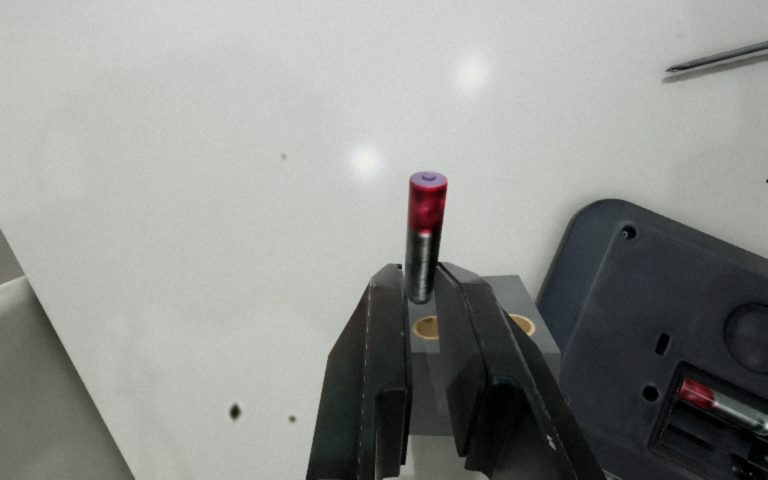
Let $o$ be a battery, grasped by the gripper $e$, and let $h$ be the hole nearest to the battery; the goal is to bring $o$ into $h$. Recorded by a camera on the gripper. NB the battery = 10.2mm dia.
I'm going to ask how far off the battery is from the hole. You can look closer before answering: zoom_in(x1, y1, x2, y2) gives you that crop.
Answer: zoom_in(340, 180, 530, 370)
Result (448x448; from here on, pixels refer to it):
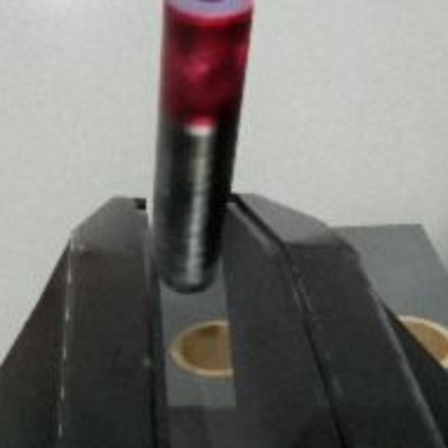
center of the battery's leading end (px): [184, 271]
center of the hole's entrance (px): [216, 347]
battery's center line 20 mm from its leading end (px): [194, 161]
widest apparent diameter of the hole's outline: 76 px
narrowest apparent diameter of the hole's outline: 45 px
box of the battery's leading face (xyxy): [149, 246, 220, 297]
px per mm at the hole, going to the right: 6.7
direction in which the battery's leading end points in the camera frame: [0.00, 0.81, 0.58]
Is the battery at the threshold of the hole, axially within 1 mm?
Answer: no
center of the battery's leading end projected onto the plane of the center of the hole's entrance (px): [192, 348]
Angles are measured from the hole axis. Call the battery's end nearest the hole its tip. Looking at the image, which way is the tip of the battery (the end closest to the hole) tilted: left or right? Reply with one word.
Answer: left
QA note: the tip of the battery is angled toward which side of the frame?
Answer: Left
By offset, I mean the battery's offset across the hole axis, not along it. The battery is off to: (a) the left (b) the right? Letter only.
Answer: a
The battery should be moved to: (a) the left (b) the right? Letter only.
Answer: b
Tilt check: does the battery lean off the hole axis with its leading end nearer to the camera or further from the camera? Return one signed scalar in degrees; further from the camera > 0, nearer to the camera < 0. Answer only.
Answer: 16
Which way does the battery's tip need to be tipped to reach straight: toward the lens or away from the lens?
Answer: Toward the lens, by 16°.
